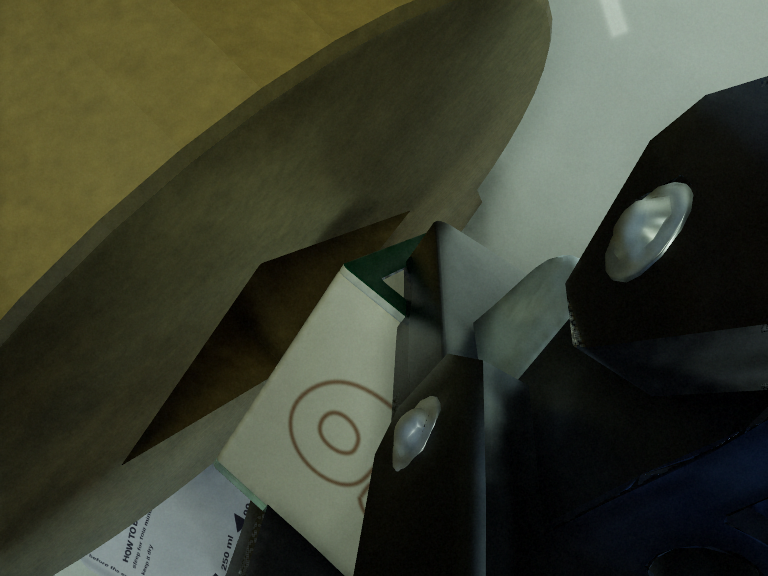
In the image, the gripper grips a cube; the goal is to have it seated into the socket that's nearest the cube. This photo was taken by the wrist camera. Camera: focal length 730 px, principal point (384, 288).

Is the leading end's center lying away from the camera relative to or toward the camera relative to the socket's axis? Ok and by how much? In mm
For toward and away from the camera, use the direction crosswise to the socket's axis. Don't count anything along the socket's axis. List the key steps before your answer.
Leading end at (329, 337), socket at (275, 329)
Gap along the axis ≈ 4.9 mm
Pushed straight in, it lands at (303, 310)
Its miss has a component of 5.2 px away from the camera
Scale that way ≈ 1.79 px/mm
Offset = 5.2 / 1.79 = 2.9 mm
Answer: away, 2.9 mm

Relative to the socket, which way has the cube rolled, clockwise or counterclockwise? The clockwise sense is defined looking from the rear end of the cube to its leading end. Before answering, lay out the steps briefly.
Across its leading end, its midline runs from (273, 419) to (392, 244)
Matched to the socket, that would run from (279, 414) to (386, 247)
So it's rolled about 7° clockwise
Answer: clockwise

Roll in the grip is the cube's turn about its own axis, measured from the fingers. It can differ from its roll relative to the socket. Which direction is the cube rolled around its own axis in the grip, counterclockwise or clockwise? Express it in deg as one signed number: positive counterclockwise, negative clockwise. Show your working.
Across its leading end, its midline runs from (273, 419) to (392, 244)
Square in the fingers, that would run from (274, 418) to (391, 244)
So it's rolled about 1° clockwise
Answer: -1

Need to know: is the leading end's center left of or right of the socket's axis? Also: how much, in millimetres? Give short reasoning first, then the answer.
Leading end at (329, 337), socket at (275, 329)
Gap along the axis ≈ 4.9 mm
Pushed straight in, it lands at (303, 310)
Its miss has a component of 32.9 px right
Scale that way ≈ 7.97 px/mm
Offset = 32.9 / 7.97 = 4.1 mm
Answer: right, 4.1 mm

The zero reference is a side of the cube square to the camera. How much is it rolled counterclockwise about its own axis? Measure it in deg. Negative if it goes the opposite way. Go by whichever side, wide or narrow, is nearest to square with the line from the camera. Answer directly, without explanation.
27

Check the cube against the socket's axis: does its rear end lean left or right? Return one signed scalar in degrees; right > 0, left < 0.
6

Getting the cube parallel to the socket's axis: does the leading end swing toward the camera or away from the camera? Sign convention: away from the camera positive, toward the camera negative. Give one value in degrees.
-1

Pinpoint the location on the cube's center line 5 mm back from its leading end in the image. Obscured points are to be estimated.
(359, 361)

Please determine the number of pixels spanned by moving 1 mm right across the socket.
8.1

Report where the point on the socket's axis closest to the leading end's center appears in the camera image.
(302, 357)

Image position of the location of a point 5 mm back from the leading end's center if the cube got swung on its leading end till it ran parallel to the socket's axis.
(356, 364)
